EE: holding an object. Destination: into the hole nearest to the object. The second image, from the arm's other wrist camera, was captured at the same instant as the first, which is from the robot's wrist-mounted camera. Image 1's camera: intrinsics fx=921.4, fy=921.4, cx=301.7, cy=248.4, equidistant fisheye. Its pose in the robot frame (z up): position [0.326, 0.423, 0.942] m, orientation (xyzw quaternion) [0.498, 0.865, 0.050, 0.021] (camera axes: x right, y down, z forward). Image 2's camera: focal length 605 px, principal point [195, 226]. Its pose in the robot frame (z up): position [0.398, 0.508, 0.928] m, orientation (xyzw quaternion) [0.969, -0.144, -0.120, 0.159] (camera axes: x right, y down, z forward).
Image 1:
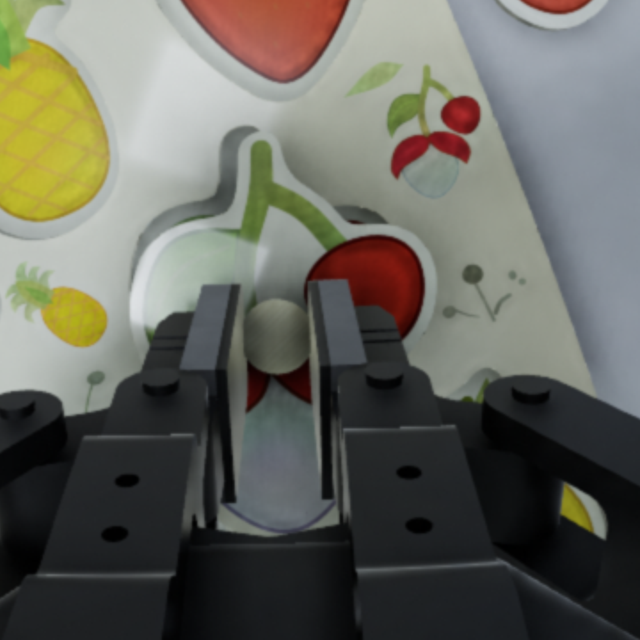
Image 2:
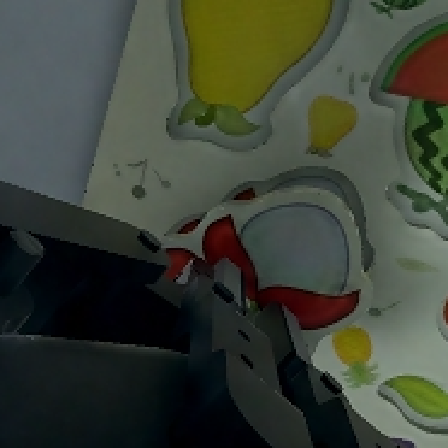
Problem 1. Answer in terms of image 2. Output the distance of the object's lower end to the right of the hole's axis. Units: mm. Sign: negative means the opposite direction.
-2.9
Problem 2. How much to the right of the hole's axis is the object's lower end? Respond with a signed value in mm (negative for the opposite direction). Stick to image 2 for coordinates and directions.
-2.9
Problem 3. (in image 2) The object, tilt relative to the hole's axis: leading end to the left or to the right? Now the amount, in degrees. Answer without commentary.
Right, 2°
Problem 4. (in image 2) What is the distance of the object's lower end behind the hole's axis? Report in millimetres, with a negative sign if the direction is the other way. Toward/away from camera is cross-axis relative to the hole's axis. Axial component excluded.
-2.7
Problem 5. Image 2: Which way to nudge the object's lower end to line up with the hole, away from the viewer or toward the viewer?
Away
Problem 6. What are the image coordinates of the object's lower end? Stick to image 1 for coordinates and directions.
[270, 345]
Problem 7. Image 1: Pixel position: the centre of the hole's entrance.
[254, 316]
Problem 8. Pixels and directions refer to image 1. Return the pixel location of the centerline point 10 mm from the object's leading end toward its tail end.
[268, 353]
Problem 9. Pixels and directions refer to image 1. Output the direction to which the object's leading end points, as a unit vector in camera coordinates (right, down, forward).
[-0.01, -0.02, 1.00]
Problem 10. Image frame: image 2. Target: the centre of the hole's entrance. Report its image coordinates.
[264, 268]
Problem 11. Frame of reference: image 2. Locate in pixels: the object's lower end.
[249, 295]
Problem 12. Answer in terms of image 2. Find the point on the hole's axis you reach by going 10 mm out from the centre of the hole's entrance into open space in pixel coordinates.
[262, 281]
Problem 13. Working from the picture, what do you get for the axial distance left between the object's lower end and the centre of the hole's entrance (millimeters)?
26.3 mm
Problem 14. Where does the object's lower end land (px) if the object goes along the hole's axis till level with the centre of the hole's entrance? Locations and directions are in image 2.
[257, 258]
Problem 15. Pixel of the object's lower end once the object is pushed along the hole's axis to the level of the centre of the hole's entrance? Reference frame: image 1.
[272, 319]
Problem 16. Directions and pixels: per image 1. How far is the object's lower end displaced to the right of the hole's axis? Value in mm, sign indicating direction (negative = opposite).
+3.9
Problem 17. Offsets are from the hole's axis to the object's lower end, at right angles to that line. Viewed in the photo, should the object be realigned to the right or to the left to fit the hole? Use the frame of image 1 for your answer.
Left
